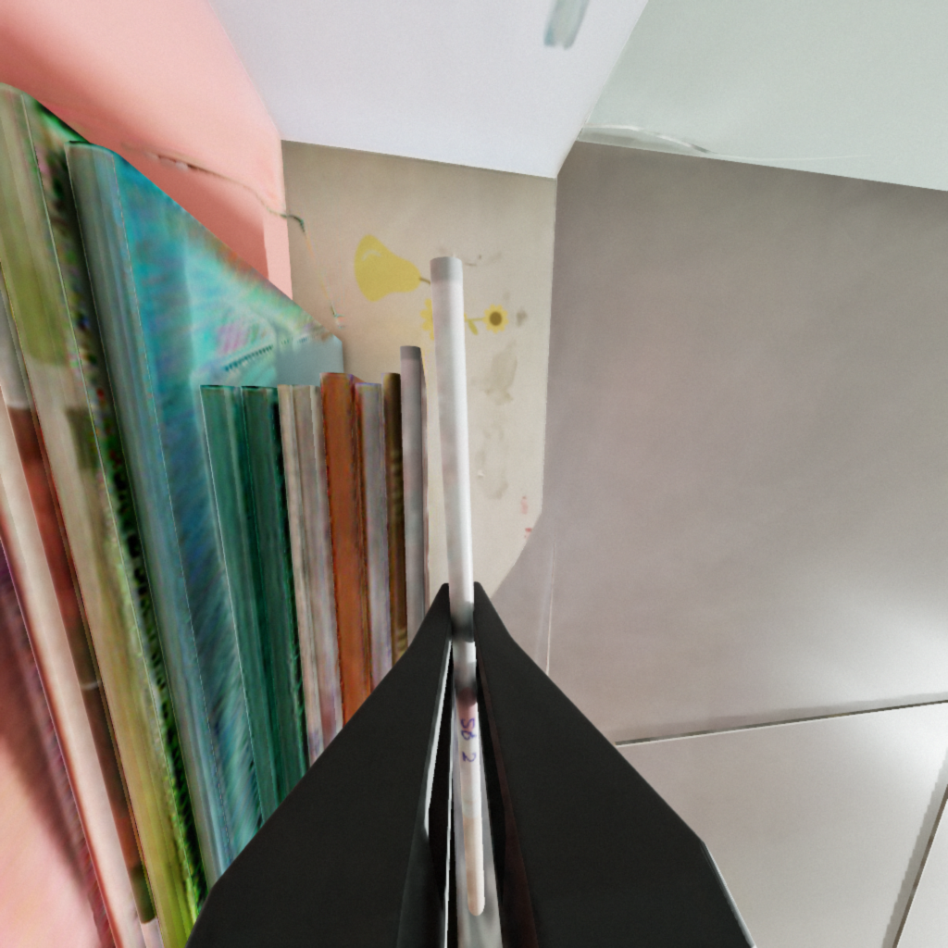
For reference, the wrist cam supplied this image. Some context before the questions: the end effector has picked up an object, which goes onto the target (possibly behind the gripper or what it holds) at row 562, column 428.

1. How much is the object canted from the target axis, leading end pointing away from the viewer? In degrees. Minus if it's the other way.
5.2
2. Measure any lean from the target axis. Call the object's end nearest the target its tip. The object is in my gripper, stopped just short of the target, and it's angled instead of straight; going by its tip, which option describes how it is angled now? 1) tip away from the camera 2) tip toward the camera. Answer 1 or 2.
1
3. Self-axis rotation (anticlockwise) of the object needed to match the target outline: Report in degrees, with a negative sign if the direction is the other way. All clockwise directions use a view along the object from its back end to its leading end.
-6.3
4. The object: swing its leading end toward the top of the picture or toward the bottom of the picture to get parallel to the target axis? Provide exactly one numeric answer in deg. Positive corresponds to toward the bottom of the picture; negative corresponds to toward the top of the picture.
-0.8
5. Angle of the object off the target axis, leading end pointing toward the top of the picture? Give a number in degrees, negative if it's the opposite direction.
-0.8
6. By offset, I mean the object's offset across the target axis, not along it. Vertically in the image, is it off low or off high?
High
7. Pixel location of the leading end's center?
(454, 552)
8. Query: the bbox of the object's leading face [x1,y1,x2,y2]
[428, 257, 468, 914]
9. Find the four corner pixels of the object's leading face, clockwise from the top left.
(428, 257), (447, 346), (460, 616), (468, 914)
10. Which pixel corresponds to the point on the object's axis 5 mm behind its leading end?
(464, 551)
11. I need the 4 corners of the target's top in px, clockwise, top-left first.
(422, 345), (427, 390), (430, 635), (429, 886)
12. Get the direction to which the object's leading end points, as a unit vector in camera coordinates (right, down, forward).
[-1.00, 0.05, -0.05]
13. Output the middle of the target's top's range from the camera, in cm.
20.1 cm
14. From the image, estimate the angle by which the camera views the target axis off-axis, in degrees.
89.3°
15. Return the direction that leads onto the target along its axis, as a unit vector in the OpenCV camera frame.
[-0.99, 0.01, -0.13]
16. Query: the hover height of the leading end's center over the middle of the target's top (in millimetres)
14 mm
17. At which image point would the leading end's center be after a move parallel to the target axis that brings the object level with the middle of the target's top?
(427, 553)
